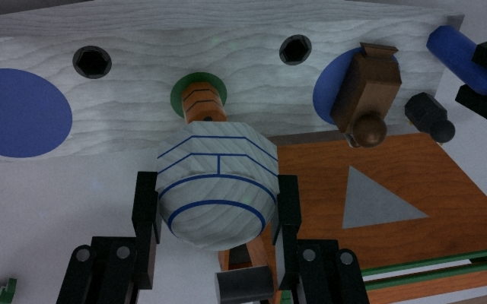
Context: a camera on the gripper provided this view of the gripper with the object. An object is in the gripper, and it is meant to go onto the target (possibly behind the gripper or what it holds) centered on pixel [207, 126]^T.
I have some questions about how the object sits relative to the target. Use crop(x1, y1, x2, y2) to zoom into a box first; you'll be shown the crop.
crop(100, 10, 380, 290)
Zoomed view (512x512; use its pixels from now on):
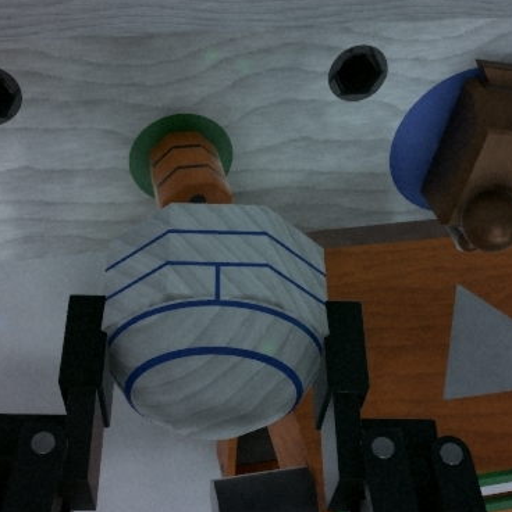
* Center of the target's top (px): (197, 213)
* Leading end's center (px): (215, 271)
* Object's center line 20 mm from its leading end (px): (214, 364)
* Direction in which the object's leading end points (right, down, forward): [-0.02, -0.79, 0.61]
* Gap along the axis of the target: 25 mm
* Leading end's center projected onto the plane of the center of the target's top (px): (193, 194)
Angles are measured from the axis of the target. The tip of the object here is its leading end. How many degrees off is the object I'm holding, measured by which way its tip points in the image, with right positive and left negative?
13°
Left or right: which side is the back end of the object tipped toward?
Left
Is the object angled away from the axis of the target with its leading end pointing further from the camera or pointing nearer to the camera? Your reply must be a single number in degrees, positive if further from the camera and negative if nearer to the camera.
-10
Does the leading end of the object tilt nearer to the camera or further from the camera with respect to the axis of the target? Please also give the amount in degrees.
10° nearer
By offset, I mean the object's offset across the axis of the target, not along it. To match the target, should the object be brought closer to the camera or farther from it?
Farther
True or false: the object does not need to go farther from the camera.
False
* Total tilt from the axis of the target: 17°
